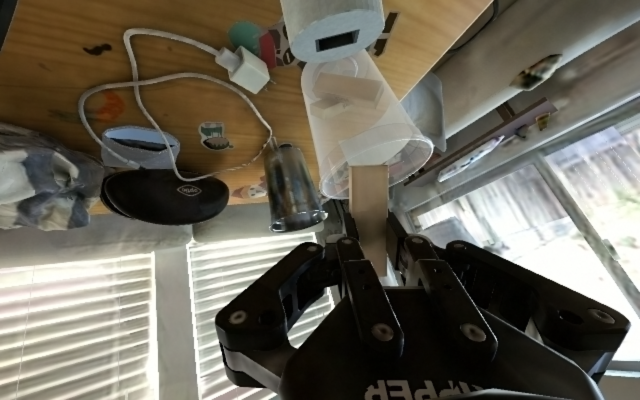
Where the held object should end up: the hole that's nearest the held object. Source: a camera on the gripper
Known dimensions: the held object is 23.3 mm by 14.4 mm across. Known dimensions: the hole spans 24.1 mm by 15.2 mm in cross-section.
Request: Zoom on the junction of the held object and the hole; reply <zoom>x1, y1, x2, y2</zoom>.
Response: <zoom>190, 0, 560, 370</zoom>
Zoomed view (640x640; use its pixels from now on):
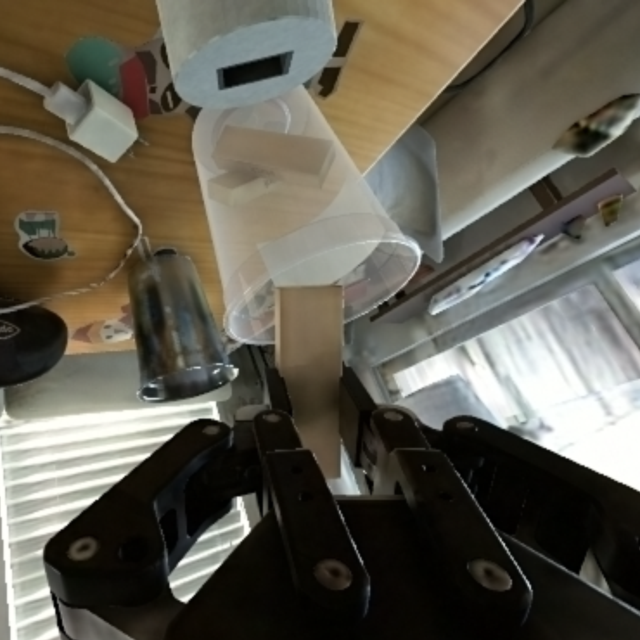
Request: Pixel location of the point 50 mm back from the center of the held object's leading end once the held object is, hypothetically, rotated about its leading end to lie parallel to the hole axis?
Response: (329, 411)
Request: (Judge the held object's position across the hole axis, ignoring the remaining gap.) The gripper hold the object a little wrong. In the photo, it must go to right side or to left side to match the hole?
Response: Left side
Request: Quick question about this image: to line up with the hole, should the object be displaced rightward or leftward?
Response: It should be displaced leftward.
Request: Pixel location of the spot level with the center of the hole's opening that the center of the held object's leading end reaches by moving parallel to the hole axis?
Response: (265, 46)
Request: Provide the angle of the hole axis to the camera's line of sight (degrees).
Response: 67°
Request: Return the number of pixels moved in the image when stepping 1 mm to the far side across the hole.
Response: 1.2
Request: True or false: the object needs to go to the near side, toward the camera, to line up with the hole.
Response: False
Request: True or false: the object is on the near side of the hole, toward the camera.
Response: True
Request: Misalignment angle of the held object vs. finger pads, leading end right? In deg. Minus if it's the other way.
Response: -1
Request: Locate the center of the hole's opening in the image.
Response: (254, 71)
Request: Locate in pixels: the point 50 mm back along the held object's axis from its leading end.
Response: (307, 413)
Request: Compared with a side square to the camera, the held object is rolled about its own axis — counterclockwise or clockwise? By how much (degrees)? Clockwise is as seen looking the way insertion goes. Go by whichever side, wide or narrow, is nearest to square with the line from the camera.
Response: clockwise, 12°
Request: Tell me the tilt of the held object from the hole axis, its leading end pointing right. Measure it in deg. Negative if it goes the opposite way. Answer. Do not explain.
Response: 10
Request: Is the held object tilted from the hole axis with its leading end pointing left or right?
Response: right
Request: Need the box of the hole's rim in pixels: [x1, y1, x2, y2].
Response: [222, 53, 287, 88]
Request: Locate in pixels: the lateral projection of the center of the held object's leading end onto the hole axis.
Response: (293, 286)
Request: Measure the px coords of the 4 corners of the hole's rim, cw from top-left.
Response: (222, 69), (287, 53), (283, 73), (224, 88)
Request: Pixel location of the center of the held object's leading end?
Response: (307, 286)
